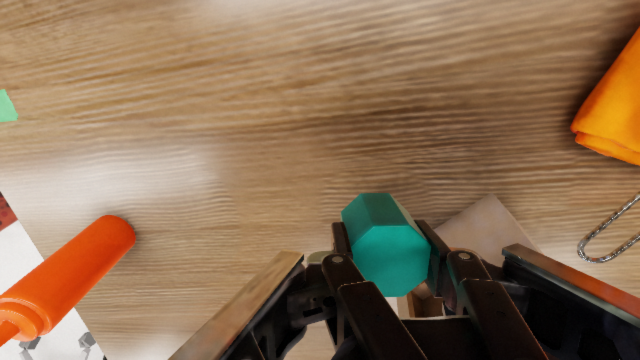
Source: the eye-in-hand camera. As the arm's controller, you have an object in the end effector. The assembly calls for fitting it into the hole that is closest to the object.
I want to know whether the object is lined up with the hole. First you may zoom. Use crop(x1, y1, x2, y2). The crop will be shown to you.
crop(280, 100, 540, 360)
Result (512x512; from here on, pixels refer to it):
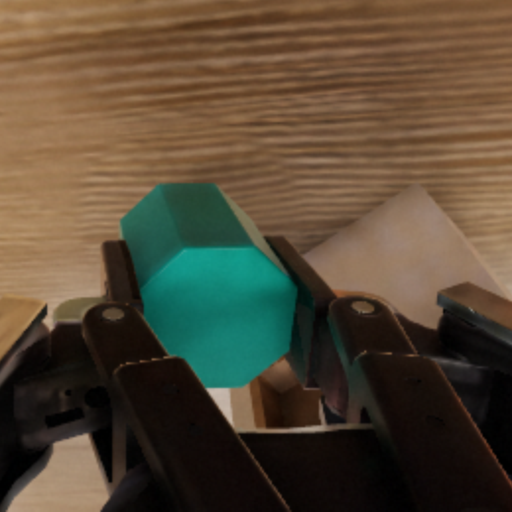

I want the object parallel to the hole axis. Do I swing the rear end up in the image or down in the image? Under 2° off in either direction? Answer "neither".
neither

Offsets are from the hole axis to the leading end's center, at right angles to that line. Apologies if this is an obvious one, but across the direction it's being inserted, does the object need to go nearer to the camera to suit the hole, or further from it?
nearer

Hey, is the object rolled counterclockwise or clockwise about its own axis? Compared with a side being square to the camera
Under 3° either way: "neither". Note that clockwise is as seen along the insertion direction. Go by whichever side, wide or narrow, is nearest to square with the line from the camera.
Clockwise

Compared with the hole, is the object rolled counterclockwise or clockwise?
Counterclockwise

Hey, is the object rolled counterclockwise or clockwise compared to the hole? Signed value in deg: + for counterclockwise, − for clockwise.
11

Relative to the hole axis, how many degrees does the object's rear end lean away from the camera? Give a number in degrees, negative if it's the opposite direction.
-2

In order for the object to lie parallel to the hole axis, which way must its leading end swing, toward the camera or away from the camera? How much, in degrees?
Toward, 2°
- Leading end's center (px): [244, 320]
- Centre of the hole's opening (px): [326, 399]
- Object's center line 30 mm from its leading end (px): [167, 249]
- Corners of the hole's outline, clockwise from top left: [257, 374], [367, 311], [421, 434], [278, 501]
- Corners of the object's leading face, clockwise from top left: [202, 301], [249, 262], [298, 344], [238, 392]
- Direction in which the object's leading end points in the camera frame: [0.71, 0.66, 0.23]
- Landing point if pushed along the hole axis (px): [322, 394]
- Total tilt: 2°
